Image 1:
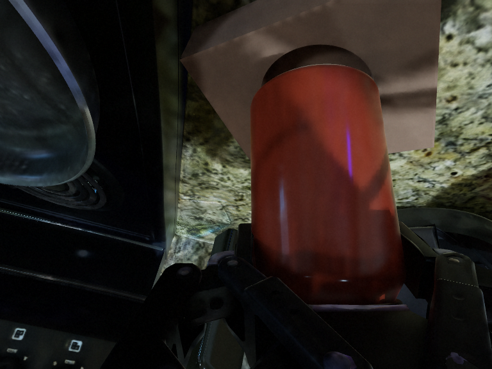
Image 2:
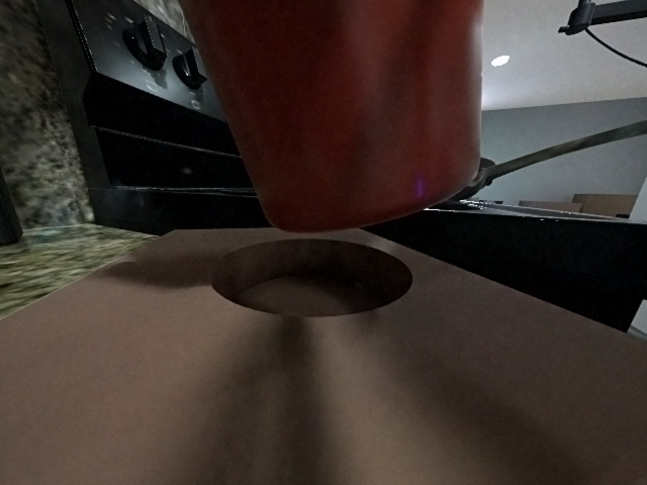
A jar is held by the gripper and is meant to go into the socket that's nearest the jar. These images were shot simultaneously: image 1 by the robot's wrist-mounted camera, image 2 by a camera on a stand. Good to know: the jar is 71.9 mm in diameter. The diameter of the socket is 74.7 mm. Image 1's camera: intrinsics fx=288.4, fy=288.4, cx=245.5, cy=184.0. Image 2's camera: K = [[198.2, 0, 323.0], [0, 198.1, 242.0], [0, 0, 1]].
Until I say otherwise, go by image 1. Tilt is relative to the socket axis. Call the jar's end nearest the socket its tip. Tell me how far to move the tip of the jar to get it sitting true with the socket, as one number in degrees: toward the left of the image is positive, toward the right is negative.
-8°
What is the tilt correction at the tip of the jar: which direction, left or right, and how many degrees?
Right, 8°
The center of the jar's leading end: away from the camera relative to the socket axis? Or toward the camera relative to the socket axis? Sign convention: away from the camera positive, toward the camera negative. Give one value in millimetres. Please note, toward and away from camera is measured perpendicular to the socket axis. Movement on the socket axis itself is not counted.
-17.6
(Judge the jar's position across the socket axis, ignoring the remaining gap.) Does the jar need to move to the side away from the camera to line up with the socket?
Yes
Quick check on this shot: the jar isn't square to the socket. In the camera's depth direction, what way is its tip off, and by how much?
Toward the camera, 18°
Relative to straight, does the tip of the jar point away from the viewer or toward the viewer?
toward
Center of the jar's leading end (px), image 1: (311, 101)
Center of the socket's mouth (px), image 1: (314, 96)
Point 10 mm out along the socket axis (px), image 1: (314, 106)
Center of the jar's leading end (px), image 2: (361, 198)
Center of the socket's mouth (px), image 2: (313, 260)
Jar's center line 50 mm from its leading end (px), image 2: (326, 31)
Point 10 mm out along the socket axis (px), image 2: (314, 236)
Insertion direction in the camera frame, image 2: [-0.04, 0.97, 0.25]
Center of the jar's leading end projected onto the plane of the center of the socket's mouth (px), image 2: (355, 260)
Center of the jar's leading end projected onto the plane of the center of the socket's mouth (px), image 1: (313, 74)
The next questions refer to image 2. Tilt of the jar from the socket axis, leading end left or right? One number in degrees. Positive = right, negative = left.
17
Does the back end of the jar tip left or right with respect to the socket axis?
Left
